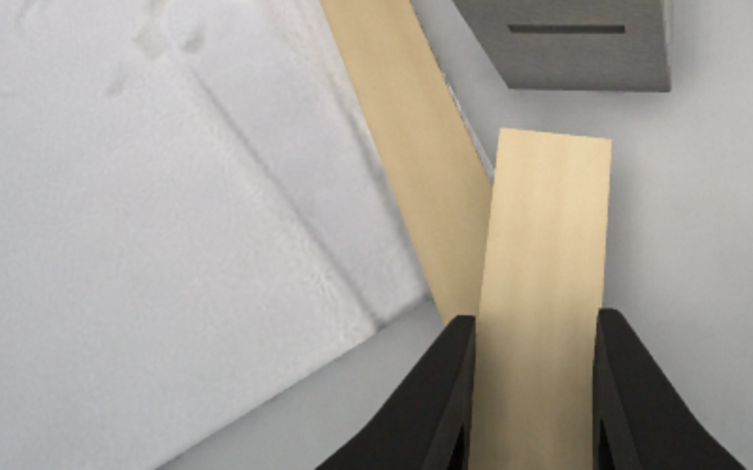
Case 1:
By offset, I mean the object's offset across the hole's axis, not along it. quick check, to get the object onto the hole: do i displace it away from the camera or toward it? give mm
toward the camera, 1.7 mm

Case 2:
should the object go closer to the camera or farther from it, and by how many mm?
closer to the camera, 1.7 mm

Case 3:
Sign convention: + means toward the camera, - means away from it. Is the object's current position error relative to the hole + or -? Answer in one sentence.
The error is -.
